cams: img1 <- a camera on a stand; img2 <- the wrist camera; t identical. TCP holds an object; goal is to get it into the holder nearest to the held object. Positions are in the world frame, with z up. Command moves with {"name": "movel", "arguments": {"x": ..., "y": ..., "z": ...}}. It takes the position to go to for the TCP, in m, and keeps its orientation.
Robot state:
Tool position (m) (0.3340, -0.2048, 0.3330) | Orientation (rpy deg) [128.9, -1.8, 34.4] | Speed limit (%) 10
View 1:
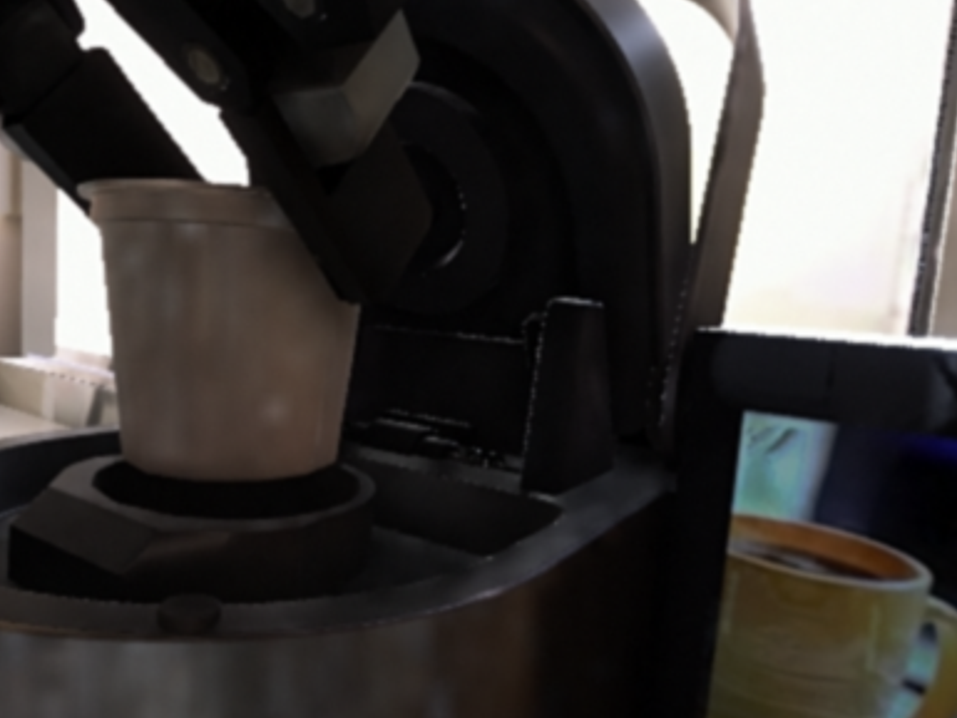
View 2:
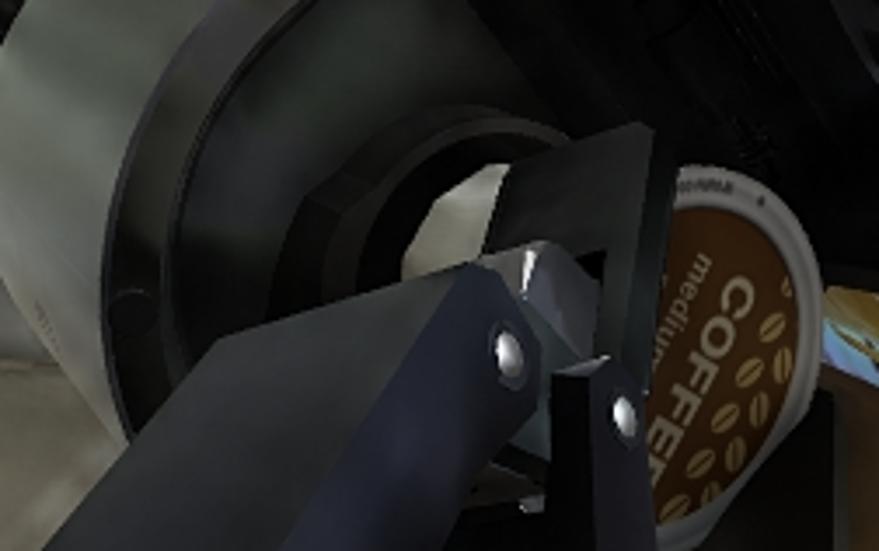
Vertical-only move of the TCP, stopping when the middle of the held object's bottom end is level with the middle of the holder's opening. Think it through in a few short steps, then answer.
Now at (0.3340, -0.2048, 0.3330)
Move by (0.0000, 0.0000, -0.0041)
x: 0.3340 + 0.0000 = 0.3340
y: -0.2048 + 0.0000 = -0.2048
z: 0.3330 - 0.0041 = 0.3289
Final answer: {"name": "movel", "arguments": {"x": 0.3340, "y": -0.2048, "z": 0.3289}}
